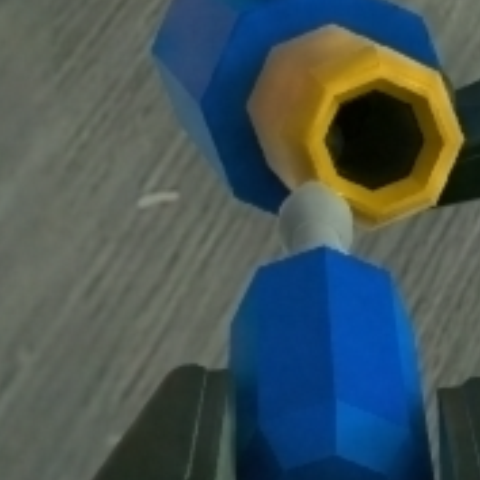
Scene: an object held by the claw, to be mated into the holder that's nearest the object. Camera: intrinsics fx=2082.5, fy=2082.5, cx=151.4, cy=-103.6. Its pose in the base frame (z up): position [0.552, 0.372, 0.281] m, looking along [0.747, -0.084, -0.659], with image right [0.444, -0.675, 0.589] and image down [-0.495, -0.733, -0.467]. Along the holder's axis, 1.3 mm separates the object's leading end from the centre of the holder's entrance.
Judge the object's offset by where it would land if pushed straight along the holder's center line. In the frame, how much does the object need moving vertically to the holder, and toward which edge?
2.8 mm, toward the top edge
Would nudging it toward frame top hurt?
No
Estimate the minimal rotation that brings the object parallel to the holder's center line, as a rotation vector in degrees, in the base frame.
[-4, 14, -4]
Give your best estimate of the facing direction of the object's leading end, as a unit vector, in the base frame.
[0.88, 0.09, -0.47]
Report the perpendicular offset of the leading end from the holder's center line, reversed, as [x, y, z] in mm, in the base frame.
[3.4, -0.8, 3.7]
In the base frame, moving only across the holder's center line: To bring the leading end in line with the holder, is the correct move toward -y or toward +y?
-y
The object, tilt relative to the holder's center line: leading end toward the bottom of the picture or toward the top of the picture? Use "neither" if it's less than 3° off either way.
up
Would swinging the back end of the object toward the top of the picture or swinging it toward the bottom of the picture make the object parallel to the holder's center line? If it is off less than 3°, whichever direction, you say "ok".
up
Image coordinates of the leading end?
(313, 191)
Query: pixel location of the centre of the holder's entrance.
(378, 142)
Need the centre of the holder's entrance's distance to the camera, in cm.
13.1 cm
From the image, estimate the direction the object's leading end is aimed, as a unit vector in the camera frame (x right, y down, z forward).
[0.05, -0.28, 0.96]
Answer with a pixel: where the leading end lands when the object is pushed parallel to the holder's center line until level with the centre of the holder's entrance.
(310, 187)
